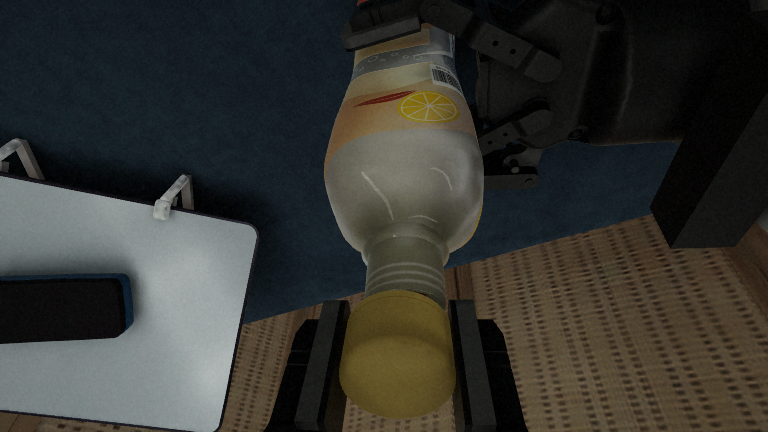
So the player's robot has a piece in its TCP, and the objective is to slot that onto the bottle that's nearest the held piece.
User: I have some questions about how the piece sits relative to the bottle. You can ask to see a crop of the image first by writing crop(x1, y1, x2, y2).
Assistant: crop(280, 210, 490, 420)
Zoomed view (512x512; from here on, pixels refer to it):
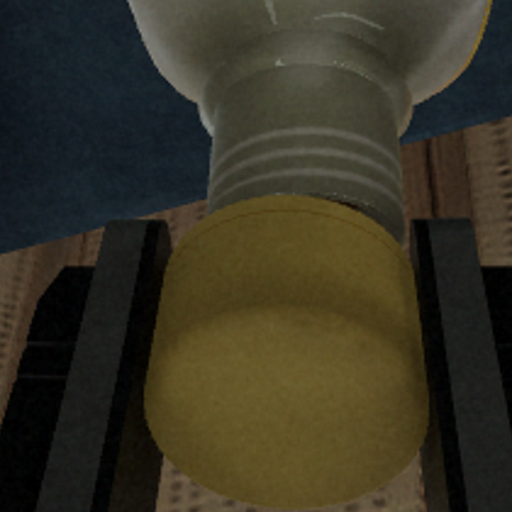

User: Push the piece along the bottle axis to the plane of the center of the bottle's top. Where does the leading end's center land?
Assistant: [290, 236]

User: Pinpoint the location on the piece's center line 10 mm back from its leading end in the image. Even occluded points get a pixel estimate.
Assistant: [287, 358]

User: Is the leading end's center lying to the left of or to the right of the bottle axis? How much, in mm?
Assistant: 2 mm left

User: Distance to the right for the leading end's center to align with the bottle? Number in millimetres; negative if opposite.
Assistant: 2

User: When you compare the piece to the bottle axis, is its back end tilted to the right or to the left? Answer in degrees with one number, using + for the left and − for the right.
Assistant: 0.6

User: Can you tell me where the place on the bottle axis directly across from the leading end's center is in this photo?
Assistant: [304, 301]

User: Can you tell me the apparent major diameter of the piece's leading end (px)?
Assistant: 254

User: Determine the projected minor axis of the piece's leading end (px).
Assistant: 190

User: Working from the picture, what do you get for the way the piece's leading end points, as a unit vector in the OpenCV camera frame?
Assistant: [0.06, -0.47, 0.88]

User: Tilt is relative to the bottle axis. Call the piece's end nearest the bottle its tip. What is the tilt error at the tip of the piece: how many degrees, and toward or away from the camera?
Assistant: 19.5° away from the camera

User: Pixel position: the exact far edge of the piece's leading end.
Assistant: [288, 383]

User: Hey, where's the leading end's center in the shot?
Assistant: [289, 293]

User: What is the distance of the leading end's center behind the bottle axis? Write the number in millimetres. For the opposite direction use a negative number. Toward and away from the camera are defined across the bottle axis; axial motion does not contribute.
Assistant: -2

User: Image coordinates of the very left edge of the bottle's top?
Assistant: [203, 241]

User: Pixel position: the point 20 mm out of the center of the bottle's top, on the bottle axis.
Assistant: [304, 401]

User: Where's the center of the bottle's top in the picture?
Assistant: [305, 244]
